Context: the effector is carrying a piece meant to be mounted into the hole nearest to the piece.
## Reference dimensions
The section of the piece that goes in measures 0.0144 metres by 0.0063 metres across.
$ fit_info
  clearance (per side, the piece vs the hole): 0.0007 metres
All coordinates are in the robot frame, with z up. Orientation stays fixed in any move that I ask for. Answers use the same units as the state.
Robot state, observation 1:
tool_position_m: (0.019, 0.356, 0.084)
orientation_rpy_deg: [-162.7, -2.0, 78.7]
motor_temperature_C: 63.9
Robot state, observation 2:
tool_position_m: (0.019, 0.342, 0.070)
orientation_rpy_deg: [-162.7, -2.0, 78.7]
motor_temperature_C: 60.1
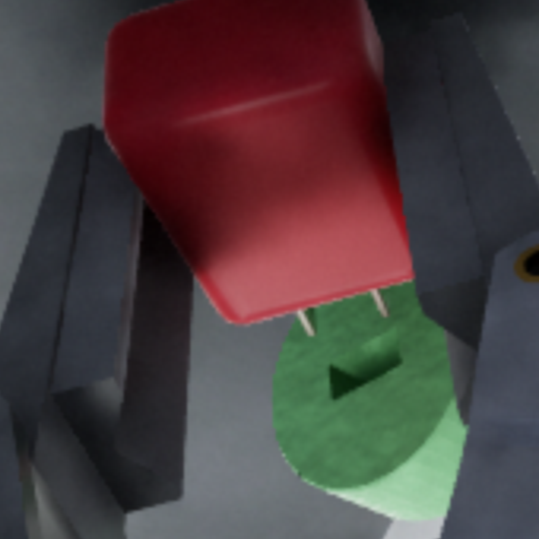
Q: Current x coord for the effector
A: 0.019 m

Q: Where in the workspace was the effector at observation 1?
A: (0.019, 0.356, 0.084)
